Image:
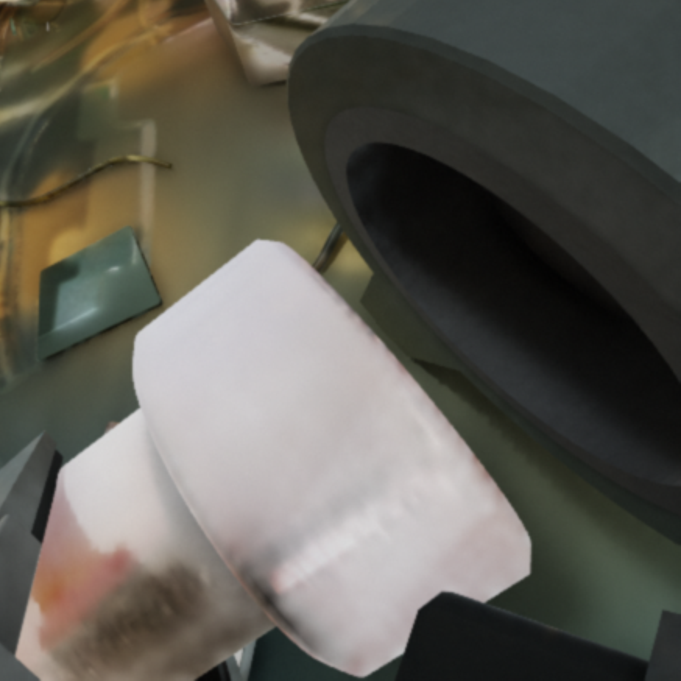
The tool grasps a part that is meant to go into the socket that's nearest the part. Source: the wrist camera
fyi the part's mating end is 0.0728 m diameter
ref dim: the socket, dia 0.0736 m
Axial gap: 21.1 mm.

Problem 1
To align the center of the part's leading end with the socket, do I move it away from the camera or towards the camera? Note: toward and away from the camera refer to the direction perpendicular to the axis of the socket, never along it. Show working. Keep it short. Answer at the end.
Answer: Leading end at (385, 379), socket at (482, 307)
Gap along the axis ≈ 21.1 mm
Pushed straight in, it lands at (477, 310)
Its miss has a component of 5.6 px away from the camera
Scale that way ≈ 1.66 px/mm
Offset = 5.6 / 1.66 = 3.4 mm
Answer: Towards
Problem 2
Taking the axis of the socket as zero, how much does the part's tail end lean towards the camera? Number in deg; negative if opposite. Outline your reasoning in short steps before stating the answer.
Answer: Leading end at (385, 379)
50 mm back along its center line: (182, 523)
If it were straight, that would be at (185, 529)
The difference has a component of 0.4 px away from the camera
At about 1.76 px/mm, that's 0.4 / 1.76 = 0.2 mm
Its tail end leans asin(0.2 / 50) = 0° that way
Answer: 0
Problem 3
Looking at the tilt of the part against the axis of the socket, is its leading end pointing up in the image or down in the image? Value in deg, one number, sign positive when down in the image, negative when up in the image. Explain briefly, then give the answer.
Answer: Leading end at (385, 379)
50 mm back along its center line: (182, 523)
If it were straight, that would be at (185, 529)
The difference has a component of 6.3 px up in the image
At about 5.19 px/mm, that's 6.3 / 5.19 = 1.2 mm
Its tail end leans asin(1.2 / 50) = 1° that way, so its leading end points down in the image
Answer: 1
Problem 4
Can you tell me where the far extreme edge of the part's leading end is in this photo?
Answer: (376, 386)
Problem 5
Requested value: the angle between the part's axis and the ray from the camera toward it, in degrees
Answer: 85
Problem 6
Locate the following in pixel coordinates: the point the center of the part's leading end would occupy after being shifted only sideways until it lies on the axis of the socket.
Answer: (387, 378)
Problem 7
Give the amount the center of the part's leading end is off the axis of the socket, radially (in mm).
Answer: 3.4
